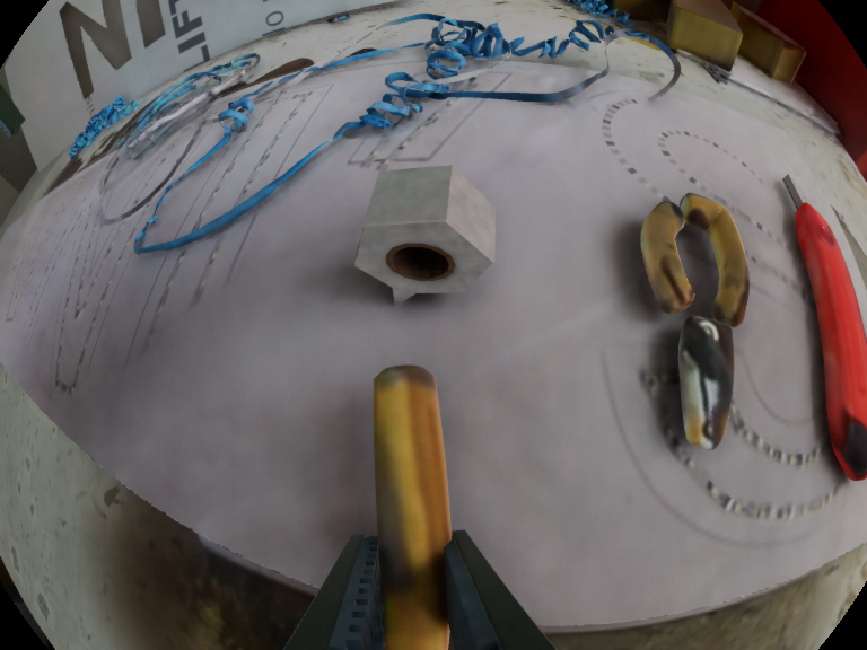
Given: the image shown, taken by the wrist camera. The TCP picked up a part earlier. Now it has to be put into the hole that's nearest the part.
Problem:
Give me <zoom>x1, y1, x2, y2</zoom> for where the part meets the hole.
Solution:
<zoom>170, 110, 660, 600</zoom>
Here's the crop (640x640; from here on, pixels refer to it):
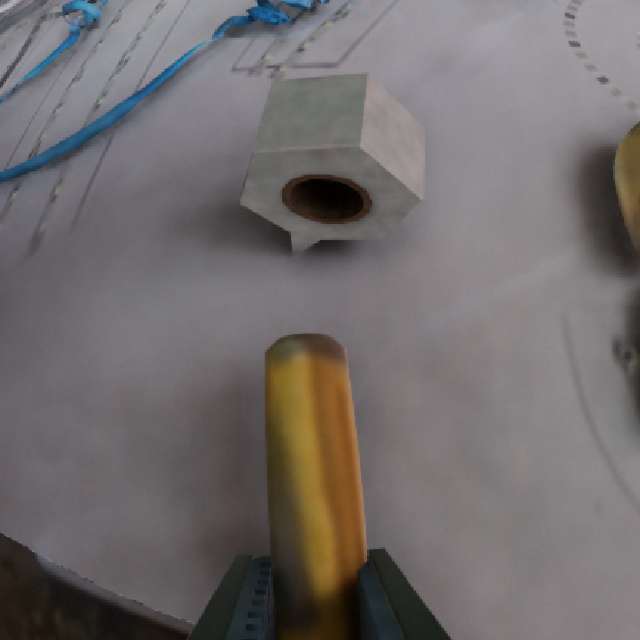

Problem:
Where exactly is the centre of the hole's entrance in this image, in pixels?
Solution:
(326, 201)

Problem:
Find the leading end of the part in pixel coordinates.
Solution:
(306, 338)

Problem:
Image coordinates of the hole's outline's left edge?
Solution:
(288, 195)

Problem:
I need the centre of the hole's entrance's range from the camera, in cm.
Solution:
10.5 cm

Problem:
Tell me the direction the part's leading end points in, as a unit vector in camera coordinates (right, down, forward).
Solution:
[-0.03, -0.94, 0.35]

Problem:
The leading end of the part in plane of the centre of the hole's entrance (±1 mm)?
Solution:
no

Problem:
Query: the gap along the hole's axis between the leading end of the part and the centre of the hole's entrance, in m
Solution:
0.0335 m

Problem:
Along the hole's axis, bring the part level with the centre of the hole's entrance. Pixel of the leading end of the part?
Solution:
(326, 195)

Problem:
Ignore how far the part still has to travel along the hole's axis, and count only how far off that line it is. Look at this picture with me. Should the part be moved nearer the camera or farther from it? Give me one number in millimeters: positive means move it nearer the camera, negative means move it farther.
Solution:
-2.5 mm

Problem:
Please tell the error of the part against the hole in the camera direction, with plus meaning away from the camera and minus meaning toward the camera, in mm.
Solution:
-2.5 mm

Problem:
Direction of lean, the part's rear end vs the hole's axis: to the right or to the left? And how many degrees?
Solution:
right, 8°

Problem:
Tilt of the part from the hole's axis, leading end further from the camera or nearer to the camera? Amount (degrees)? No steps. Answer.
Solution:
nearer, 1°

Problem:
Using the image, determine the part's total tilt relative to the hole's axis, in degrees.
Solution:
8°
